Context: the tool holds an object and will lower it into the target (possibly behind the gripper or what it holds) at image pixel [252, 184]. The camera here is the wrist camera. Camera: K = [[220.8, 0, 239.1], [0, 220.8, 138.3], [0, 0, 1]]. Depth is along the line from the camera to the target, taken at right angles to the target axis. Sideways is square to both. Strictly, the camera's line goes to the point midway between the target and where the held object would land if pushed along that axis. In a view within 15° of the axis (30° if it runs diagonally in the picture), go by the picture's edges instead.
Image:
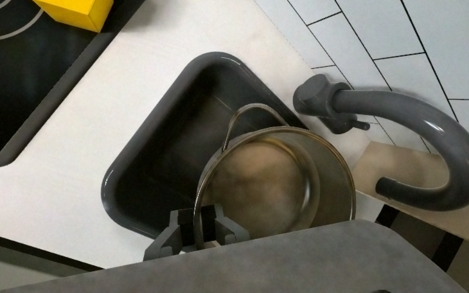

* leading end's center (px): (257, 191)
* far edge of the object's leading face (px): (293, 220)
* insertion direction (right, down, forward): [-0.41, -0.18, 0.89]
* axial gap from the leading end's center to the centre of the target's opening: 28.2 mm
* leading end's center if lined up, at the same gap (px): (266, 195)
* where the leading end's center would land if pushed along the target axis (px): (244, 180)
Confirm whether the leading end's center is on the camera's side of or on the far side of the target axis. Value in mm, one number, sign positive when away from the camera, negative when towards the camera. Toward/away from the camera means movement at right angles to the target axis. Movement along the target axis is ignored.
-11.1
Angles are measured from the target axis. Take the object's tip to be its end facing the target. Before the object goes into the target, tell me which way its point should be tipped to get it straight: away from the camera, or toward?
Toward
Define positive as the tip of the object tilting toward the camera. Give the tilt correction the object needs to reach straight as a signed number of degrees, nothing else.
12
